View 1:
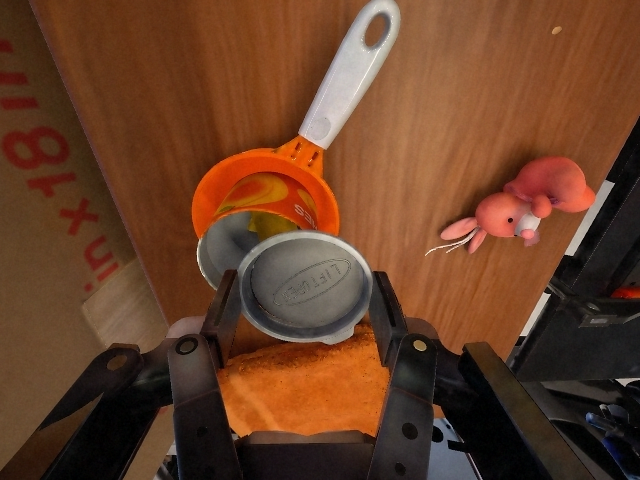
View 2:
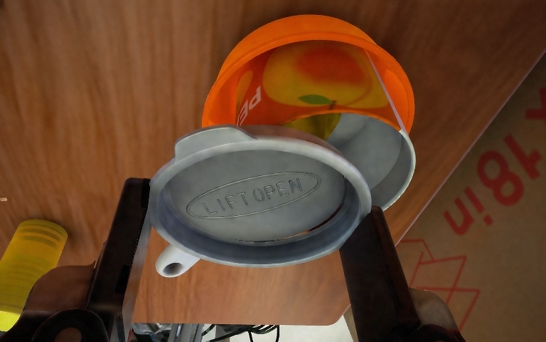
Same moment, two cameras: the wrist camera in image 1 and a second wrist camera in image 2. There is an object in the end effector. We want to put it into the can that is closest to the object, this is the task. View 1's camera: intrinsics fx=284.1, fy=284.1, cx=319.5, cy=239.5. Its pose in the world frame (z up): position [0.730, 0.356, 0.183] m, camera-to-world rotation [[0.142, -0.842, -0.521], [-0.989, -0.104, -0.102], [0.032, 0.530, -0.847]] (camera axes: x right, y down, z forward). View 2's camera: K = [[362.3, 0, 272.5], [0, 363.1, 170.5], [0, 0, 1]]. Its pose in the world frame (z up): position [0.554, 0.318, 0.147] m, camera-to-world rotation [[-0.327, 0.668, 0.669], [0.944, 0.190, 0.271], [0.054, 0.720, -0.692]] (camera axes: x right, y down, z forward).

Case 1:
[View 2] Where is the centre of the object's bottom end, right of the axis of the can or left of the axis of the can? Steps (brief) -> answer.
Leading end at (259, 194), can at (323, 181)
Gap along the axis ≈ 11.5 mm
Pushed straight in, it lands at (258, 168)
Its miss has a component of 63.6 px left
Scale that way ≈ 2.88 px/mm
Offset = 63.6 / 2.88 = 22.1 mm
=> Left

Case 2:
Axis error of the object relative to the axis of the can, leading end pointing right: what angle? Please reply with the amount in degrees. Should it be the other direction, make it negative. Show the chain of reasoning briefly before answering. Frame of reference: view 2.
Leading end at (259, 194)
10 mm back along its center line: (259, 221)
If it were straight, that would be at (259, 220)
The difference has a component of 0.8 px left
At about 3.35 px/mm, that's 0.8 / 3.35 = 0.2 mm
Its back end leans asin(0.2 / 10) = 1° that way, so its leading end points right
=> 1

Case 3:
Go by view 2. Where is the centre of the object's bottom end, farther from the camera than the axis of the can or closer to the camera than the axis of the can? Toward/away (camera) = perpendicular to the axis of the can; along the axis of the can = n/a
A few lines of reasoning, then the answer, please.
View 2: leading end at (259, 194), can at (323, 181)
View 1: leading end at (305, 281), can at (259, 263)
Let g be the gap along the axis, d the offset away from view 2's camera, and s the offset to the right in view 2
s ≈ -22.1 mm
In view 2 it looks -0.1 mm out along the axis: 0.75 g + 0.65 d + 0.07 s = -0.1
In view 1 it looks 4.0 mm out along the axis: 0.61 g - 0.65 d + 0.46 s = 4.0
Solving: g = 11.5 mm, d = -11.0 mm
=> Closer

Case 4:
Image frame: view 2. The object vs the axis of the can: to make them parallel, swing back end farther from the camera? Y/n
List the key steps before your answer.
If it were straight, the object would be seen about 50° from end-on
It's seen about 53° from end-on
Its back end leans 53 - 50 = 3° farther from the camera, so its leading end points closer to the camera
=> No
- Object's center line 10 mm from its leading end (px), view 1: (305, 294)
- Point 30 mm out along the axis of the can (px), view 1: (249, 304)
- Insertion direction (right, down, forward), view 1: [-0.03, -0.53, 0.85]
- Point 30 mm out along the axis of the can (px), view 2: (339, 256)
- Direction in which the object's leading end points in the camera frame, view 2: [-0.04, -0.76, 0.65]
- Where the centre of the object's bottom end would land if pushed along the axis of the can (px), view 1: (305, 267)

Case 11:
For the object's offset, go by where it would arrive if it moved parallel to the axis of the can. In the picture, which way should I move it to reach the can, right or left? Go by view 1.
left

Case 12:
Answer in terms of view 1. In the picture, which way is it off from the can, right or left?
right
